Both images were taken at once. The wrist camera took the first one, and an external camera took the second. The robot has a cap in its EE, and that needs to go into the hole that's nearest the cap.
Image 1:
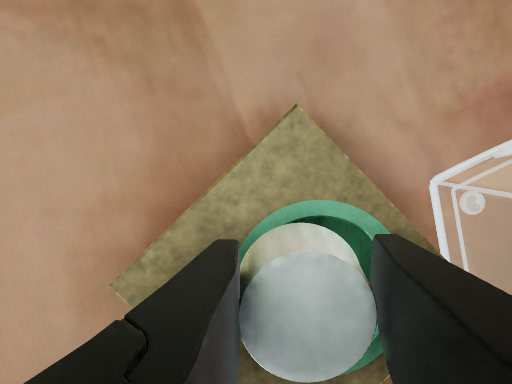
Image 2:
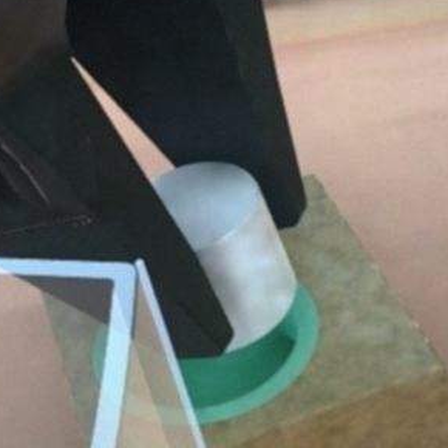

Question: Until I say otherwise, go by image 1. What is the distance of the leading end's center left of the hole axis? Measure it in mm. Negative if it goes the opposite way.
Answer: 4.1
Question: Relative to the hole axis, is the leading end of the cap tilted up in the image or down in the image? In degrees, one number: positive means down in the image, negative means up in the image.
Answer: -5
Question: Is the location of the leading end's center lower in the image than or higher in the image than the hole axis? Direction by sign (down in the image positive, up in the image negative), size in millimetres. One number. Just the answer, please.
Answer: -2.1
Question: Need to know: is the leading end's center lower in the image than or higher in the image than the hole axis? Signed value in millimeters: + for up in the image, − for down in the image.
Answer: 2.1
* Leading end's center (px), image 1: (299, 283)
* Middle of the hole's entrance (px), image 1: (319, 289)
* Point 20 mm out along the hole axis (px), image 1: (332, 318)
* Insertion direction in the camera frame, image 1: [0.01, -0.07, 1.00]
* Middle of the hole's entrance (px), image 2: (203, 336)
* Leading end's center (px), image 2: (221, 301)
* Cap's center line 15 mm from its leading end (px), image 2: (190, 224)
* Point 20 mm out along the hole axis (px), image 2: (170, 234)
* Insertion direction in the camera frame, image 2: [0.29, 0.82, 0.49]
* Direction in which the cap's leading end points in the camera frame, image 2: [0.36, 0.82, 0.44]
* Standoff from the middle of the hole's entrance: 3.9 mm
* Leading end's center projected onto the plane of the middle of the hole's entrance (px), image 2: (227, 320)
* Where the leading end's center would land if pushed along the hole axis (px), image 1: (298, 278)
